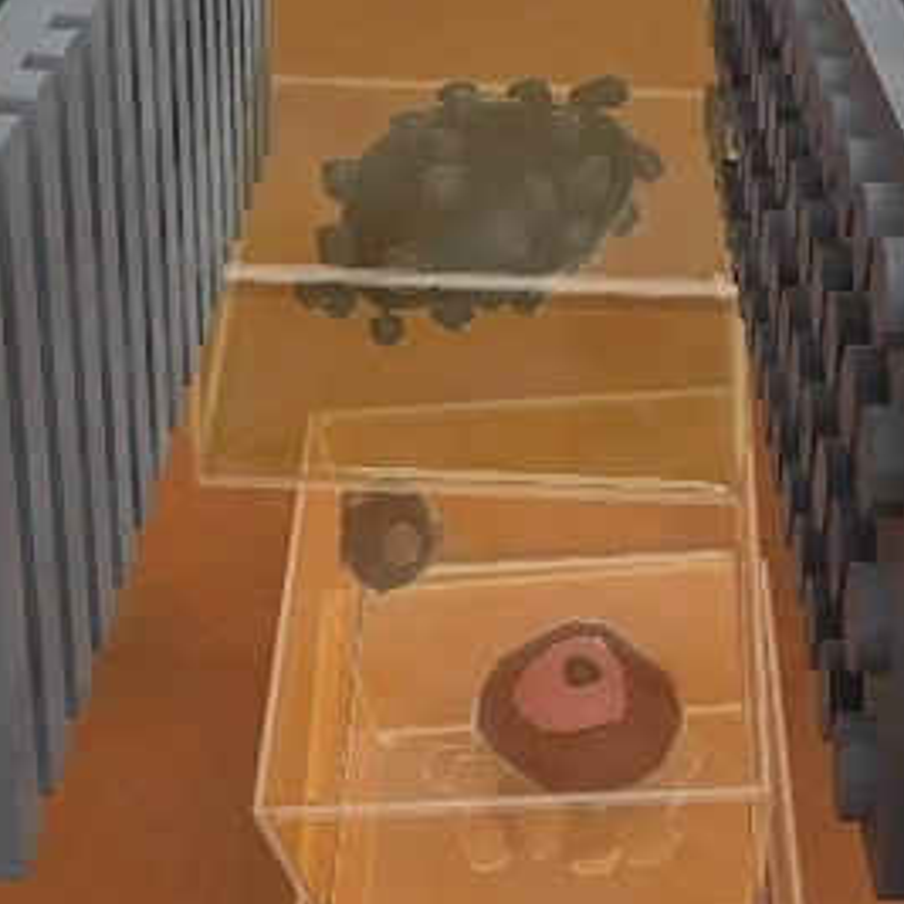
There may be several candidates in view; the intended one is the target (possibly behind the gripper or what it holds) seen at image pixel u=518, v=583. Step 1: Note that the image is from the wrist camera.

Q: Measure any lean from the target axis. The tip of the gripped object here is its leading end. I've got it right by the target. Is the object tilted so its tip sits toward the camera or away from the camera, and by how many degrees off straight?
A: Tip away from the camera, 6°

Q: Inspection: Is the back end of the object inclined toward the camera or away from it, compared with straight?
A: The back end is inclined 6° toward the camera.

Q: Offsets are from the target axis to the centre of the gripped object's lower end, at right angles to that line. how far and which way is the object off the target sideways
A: 1.2 mm right

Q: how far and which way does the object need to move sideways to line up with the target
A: 1.2 mm left

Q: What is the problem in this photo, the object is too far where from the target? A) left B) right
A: B

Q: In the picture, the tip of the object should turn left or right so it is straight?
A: right

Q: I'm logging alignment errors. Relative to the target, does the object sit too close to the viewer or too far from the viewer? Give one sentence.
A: It sits too far from the viewer.

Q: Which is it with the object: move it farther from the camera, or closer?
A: Move it closer to the camera, 6.7 mm.

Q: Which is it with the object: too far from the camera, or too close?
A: Too far from the camera, 6.7 mm.
